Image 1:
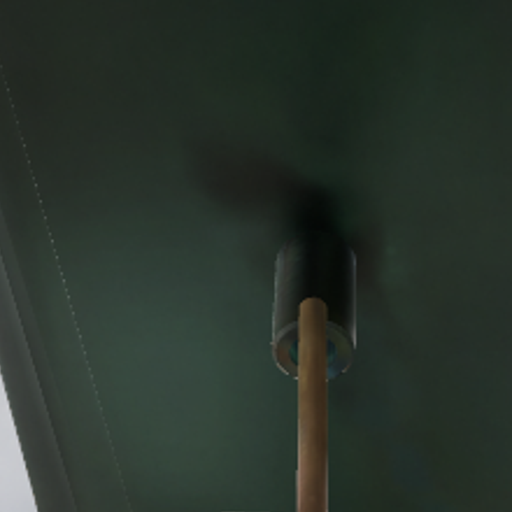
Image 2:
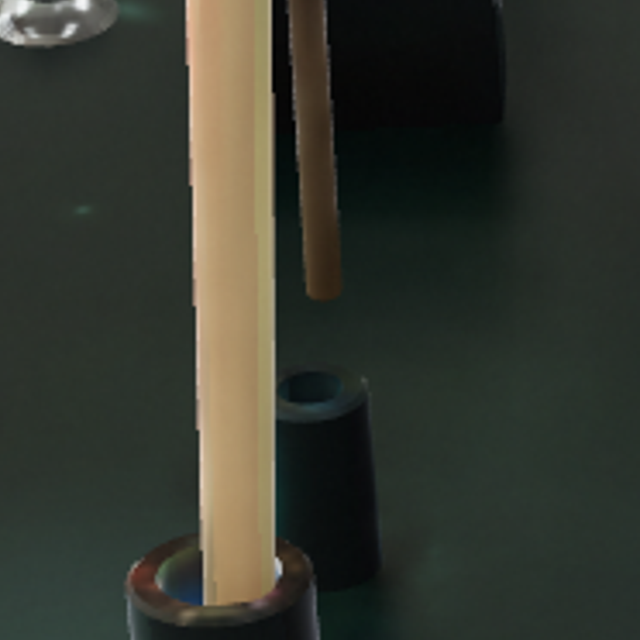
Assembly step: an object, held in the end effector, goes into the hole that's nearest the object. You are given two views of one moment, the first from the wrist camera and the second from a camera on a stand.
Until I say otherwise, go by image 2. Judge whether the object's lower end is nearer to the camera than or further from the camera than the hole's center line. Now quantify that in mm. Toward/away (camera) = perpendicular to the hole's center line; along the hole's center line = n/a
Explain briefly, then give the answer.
Image 2: leading end at (324, 293), hole at (310, 388)
Image 1: leading end at (313, 306), hole at (313, 353)
Let g be the gap along the axis, d the offset away from image 2's camera, and s the offset to the right in image 2
s ≈ 1.5 mm
In image 2 it looks 6.4 mm out along the axis: 0.87 g + 0.49 d = 6.4
In image 1 it looks -4.3 mm out along the axis: 0.65 g - 0.74 d - 0.16 s = -4.3
Solving: g = 2.9 mm, d = 8.0 mm
Answer: Further, 8.0 mm
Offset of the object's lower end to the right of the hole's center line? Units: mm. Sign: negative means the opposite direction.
1.5
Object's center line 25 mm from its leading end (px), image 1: (312, 501)
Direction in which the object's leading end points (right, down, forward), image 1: [0.03, -0.65, 0.76]
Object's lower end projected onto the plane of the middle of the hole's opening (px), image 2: (327, 330)
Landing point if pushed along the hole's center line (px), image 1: (313, 286)
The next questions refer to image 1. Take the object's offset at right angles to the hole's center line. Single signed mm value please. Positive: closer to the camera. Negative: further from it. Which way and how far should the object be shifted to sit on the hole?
-8.1
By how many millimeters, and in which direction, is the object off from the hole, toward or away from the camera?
8.1 mm toward the camera
